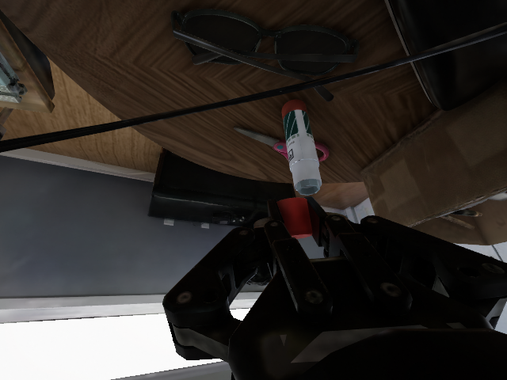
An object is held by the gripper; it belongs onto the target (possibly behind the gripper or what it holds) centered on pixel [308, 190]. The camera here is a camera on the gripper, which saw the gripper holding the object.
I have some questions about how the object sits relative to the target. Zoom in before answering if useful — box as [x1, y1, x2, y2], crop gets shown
[220, 140, 340, 260]
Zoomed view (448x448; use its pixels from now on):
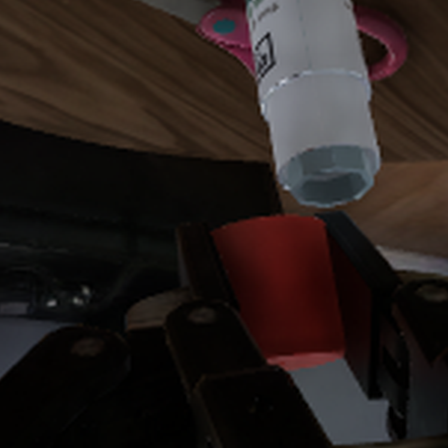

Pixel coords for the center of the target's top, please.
(331, 188)

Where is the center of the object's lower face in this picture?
(262, 235)

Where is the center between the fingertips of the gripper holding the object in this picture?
(260, 261)

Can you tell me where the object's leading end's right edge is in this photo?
(326, 225)

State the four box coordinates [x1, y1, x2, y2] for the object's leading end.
[199, 214, 326, 253]

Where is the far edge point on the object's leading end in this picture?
(267, 251)

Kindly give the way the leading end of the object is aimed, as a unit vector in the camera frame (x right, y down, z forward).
[-0.09, -0.93, 0.35]

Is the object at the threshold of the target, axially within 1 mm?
no

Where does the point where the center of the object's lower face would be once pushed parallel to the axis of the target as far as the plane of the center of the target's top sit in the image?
(253, 170)

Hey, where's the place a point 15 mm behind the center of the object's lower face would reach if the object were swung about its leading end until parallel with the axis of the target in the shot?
(271, 303)

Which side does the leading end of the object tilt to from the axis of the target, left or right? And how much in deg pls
left, 1°

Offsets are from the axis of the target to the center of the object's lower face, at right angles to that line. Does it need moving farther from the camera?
Yes.

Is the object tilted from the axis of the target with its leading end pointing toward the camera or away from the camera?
toward

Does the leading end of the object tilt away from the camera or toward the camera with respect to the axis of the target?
toward
